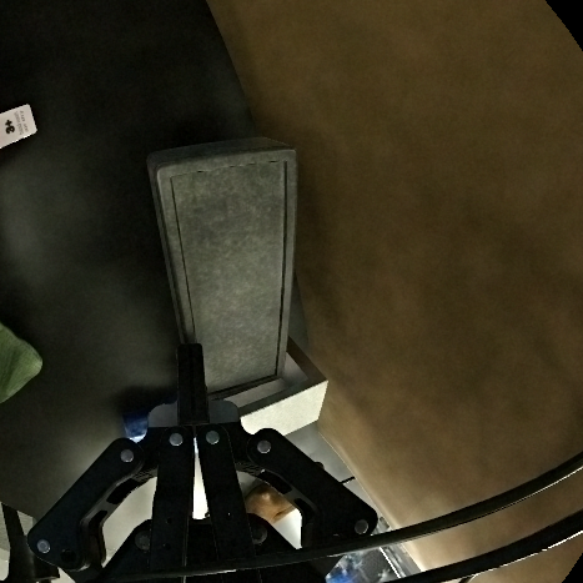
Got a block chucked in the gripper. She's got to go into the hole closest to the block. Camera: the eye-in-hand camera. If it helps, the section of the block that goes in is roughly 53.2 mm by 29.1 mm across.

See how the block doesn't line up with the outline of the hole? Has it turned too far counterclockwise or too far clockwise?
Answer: clockwise
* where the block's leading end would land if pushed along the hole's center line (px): (234, 376)

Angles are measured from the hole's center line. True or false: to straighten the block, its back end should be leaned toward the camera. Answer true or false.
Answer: false

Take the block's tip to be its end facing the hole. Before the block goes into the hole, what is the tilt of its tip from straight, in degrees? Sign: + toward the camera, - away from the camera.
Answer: -3°
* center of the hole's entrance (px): (258, 378)
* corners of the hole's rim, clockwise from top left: (207, 376), (284, 348), (308, 378), (226, 412)

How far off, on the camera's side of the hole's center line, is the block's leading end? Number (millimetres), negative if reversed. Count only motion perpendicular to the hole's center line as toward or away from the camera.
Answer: -2

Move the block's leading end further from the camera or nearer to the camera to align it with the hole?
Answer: nearer
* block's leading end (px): (234, 374)
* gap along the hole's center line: 2 mm

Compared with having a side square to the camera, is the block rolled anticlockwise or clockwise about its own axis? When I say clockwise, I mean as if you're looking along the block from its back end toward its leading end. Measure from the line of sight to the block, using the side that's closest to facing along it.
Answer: anticlockwise
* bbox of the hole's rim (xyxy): [207, 348, 308, 412]
